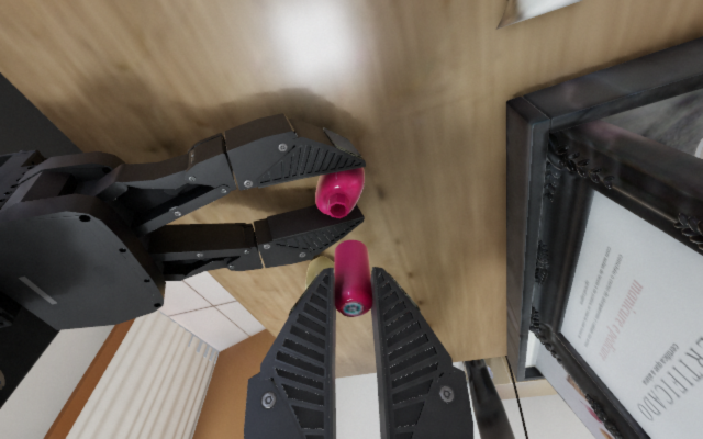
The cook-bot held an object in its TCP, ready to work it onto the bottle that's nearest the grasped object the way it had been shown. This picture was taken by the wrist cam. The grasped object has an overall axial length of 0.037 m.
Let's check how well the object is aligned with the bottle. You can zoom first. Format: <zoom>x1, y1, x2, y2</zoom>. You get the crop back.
<zoom>280, 140, 490, 350</zoom>
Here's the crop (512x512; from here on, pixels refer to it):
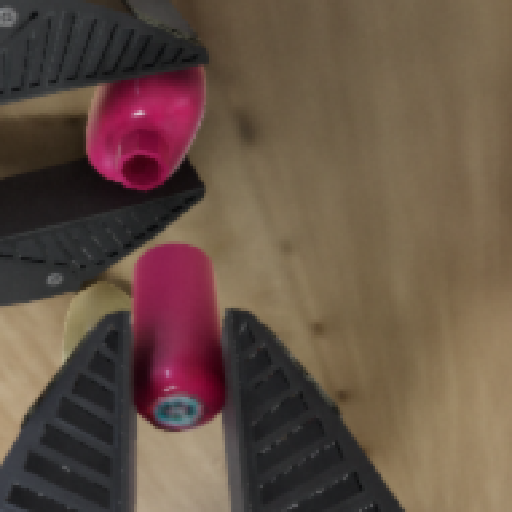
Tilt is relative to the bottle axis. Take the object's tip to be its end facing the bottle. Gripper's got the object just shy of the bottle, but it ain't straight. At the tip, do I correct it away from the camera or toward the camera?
Toward
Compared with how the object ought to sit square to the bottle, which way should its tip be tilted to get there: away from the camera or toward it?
Toward it
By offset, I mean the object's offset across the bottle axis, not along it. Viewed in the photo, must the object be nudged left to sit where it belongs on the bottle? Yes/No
Yes
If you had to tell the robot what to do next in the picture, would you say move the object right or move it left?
I'd say move it left.
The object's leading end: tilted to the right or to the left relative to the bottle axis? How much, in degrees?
1° left
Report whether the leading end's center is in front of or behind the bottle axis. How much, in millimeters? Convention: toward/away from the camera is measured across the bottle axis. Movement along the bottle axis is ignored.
1.2 mm behind
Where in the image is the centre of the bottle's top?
[141, 170]
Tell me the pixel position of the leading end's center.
[173, 272]
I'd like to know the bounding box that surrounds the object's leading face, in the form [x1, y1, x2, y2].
[133, 241, 214, 302]
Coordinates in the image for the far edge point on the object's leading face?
[173, 302]
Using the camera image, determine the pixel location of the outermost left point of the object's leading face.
[132, 272]
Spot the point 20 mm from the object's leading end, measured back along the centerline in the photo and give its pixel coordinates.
[177, 341]
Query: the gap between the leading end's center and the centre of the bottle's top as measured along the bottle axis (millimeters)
33.0
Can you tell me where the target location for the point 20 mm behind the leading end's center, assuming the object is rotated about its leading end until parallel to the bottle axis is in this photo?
[174, 348]
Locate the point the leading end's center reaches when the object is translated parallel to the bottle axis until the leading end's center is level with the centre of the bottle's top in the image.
[172, 174]
